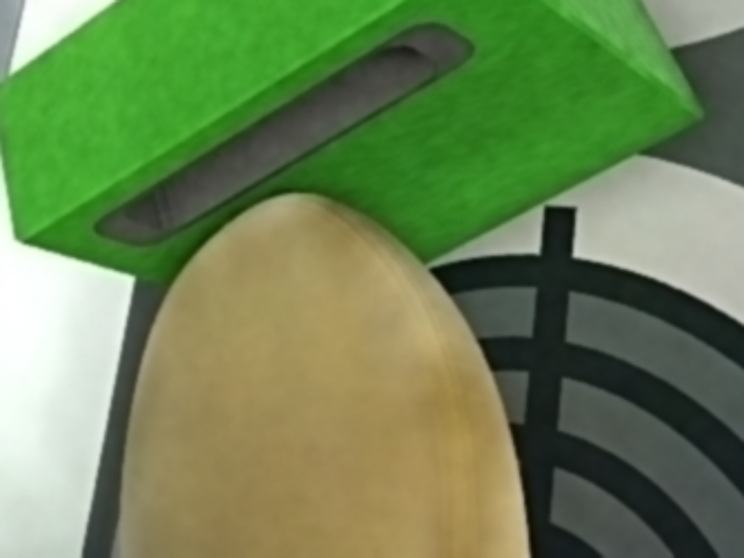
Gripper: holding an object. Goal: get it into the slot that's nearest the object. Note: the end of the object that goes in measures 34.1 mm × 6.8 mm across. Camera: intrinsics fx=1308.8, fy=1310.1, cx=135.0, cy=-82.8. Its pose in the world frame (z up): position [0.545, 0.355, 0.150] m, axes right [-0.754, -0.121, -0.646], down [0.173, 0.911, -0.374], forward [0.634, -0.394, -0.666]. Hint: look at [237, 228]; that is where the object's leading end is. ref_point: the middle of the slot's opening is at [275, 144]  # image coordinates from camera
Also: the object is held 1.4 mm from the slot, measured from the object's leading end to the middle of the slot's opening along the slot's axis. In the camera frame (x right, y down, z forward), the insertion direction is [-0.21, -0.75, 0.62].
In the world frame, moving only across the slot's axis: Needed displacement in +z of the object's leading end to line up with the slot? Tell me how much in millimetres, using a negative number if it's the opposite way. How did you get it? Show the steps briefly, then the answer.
Move right ≈ 6.2 mm, along [-0.79, -0.37, -0.49]
Move away from the camera ≈ -13.3 mm, along [0.45, 0.21, -0.87]
z: 6.2 × -0.49 + -13.3 × -0.87 = 8.5 mm
So: 8.5
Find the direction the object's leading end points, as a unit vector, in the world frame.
[0.47, -0.87, -0.15]
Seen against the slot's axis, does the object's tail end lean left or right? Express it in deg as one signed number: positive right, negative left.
-1
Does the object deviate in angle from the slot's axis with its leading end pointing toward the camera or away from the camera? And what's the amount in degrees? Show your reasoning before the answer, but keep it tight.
If it were straight, the object would be seen about 65° from end-on
It's seen about 56° from end-on
Its tail end leans 65 - 56 = 9° toward the camera, so its leading end points away from the camera
So: 9 degrees away
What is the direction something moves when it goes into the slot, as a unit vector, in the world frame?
[0.42, -0.91, 0.00]
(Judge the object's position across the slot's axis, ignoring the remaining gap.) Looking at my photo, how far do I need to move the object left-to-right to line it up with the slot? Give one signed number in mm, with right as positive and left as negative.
+6.2 mm
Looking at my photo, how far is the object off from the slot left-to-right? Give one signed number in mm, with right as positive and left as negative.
-6.2 mm
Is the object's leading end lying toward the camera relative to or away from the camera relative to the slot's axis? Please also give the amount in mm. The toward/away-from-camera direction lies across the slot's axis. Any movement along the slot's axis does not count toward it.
13.3 mm away
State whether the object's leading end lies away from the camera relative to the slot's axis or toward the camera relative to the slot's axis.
Away
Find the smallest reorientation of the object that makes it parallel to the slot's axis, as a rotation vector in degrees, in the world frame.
[-8, -4, -3]
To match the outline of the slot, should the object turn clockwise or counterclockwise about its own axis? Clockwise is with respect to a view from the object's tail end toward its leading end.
Clockwise
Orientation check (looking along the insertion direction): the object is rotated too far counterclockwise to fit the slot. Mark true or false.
True
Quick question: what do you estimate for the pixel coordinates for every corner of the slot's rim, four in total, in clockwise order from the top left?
[114, 215], [399, 39], [447, 68], [169, 233]
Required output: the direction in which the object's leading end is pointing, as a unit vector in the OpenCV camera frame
[-0.15, -0.66, 0.74]
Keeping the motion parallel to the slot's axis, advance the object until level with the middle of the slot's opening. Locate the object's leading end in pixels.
[234, 216]
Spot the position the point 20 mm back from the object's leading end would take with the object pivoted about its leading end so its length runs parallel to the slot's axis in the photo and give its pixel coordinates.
[289, 411]
